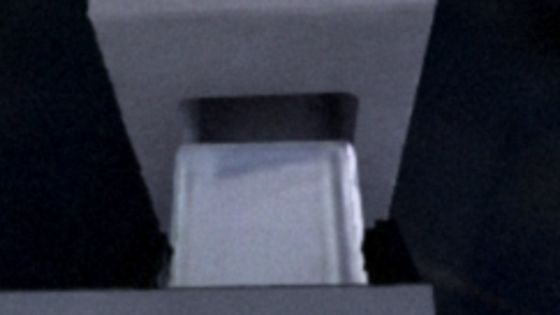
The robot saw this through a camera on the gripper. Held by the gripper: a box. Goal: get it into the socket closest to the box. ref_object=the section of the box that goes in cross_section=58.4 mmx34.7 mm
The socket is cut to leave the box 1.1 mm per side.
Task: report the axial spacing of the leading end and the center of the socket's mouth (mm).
9.8

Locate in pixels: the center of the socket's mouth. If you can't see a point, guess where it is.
(269,160)

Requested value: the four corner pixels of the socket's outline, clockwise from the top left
(172,97), (360,91), (345,209), (199,212)

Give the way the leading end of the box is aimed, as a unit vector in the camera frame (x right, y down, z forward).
[0.02, -0.75, 0.66]

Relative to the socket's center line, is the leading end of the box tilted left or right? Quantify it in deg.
0°

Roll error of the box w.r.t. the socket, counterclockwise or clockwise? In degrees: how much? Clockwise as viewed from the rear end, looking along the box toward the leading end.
2° counterclockwise

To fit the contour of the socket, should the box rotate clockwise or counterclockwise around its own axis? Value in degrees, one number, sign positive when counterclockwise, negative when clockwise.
-2

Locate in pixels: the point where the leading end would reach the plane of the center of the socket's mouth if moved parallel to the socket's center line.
(268,156)

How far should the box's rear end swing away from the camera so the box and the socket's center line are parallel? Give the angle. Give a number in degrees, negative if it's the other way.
+3

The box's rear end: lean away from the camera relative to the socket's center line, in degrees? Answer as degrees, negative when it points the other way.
-3

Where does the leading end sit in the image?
(270,198)

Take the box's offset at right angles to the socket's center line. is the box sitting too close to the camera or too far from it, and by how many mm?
too close to the camera, 2.2 mm

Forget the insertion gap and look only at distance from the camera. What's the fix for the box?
Move it away from the camera.
